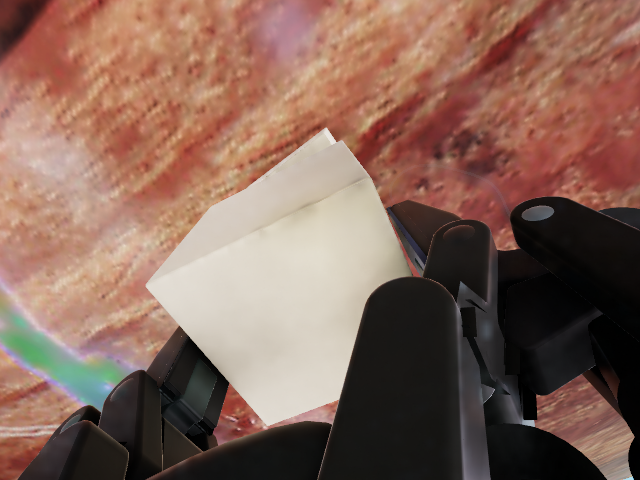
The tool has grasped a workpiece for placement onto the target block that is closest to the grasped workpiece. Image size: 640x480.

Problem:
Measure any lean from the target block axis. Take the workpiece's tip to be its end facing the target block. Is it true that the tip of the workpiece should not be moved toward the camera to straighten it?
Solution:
Yes
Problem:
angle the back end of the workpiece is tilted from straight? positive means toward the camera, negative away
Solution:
-3°
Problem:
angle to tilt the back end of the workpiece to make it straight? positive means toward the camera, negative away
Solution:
+3°
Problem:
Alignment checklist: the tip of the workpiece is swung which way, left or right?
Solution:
left
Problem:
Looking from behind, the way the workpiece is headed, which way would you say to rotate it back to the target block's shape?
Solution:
Counterclockwise.
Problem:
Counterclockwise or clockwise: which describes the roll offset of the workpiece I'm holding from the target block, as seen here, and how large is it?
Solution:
Clockwise, 10°.
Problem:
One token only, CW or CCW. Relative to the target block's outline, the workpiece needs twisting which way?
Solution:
CCW
